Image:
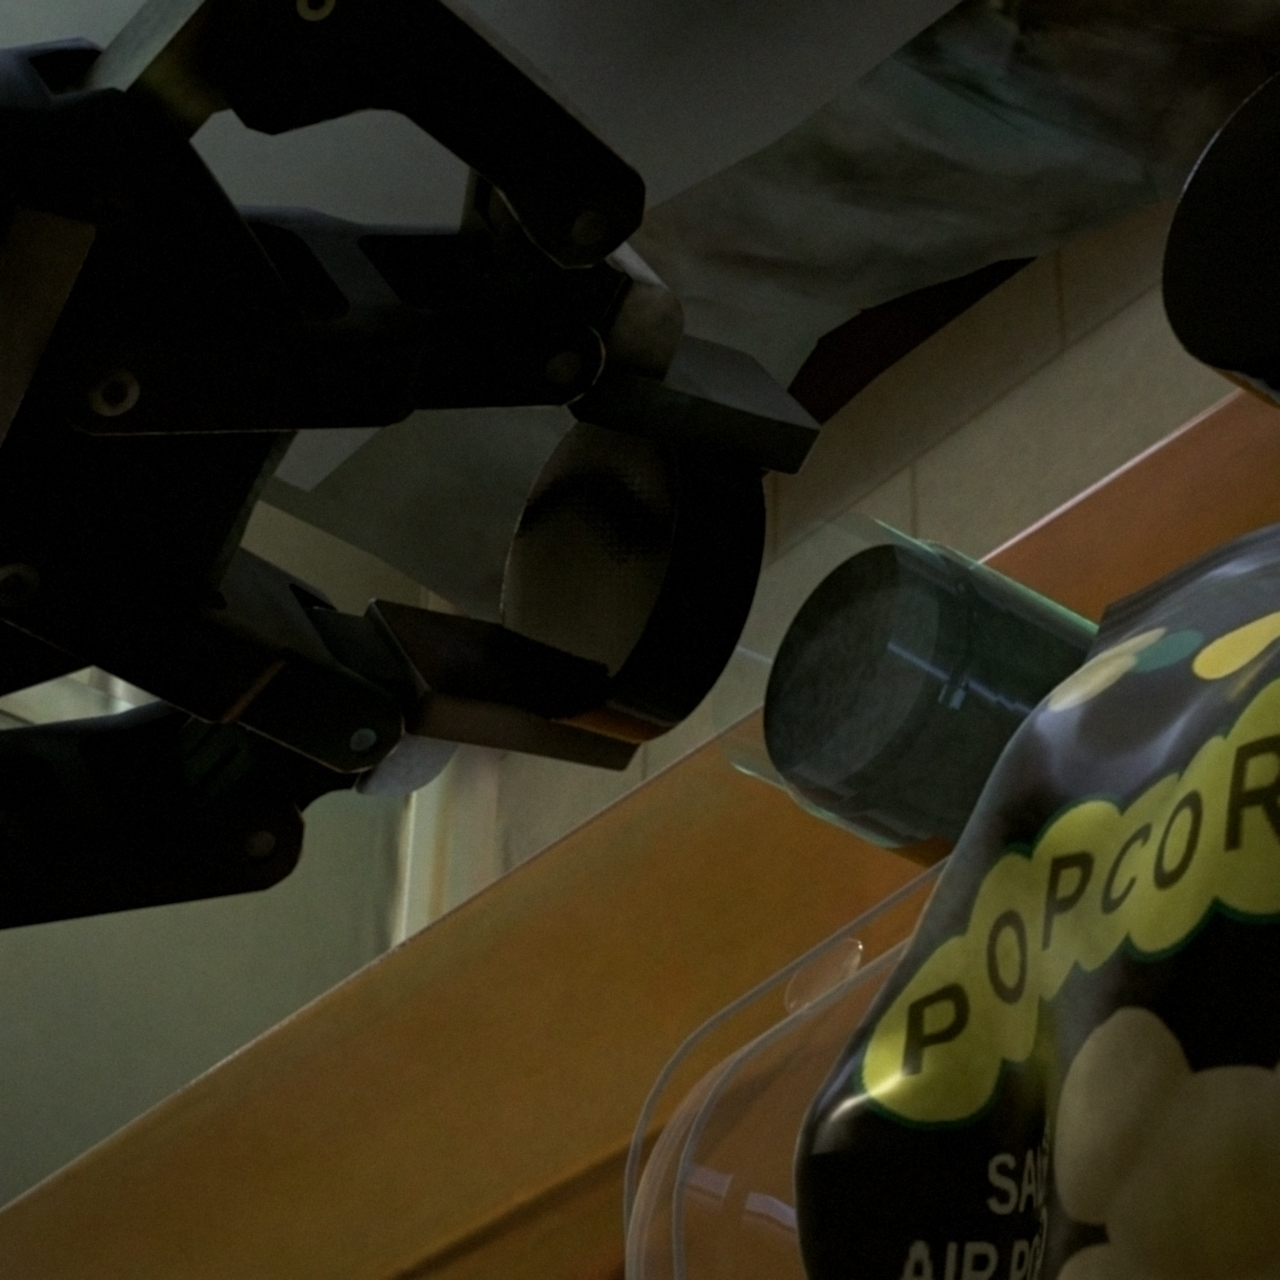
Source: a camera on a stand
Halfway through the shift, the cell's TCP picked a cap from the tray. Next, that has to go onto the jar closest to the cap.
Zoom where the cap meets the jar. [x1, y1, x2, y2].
[390, 280, 1060, 950]
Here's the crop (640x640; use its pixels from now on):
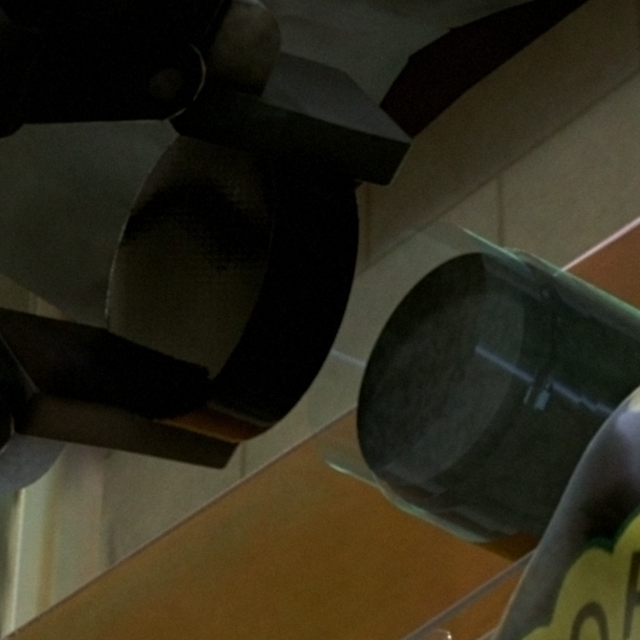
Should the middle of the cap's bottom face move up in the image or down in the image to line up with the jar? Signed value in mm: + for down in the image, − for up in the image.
-0.4
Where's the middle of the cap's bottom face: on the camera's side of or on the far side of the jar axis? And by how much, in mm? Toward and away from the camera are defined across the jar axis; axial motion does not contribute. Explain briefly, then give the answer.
Leading end at (266, 286), jar at (437, 367)
Gap along the axis ≈ 34.4 mm
Pushed straight on, it lands at (451, 377)
Its miss has a component of 17.2 px towards the camera
Scale that way ≈ 3.85 px/mm
Offset = 17.2 / 3.85 = 4.5 mm
Answer: Camera's side, 4.5 mm
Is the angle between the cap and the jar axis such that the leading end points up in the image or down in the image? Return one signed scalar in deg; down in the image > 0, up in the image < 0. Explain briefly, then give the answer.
Leading end at (266, 286)
10 mm back along its center line: (206, 267)
If it were straight, that would be at (209, 257)
The difference has a component of 10.4 px down in the image
At about 7.32 px/mm, that's 10.4 / 7.32 = 1.4 mm
Its back end leans asin(1.4 / 10) = 8° that way, so its leading end points up in the image
Answer: -8
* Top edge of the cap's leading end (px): (319, 133)
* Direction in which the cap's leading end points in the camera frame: [0.83, 0.24, 0.50]
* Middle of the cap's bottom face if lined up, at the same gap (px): (253, 276)
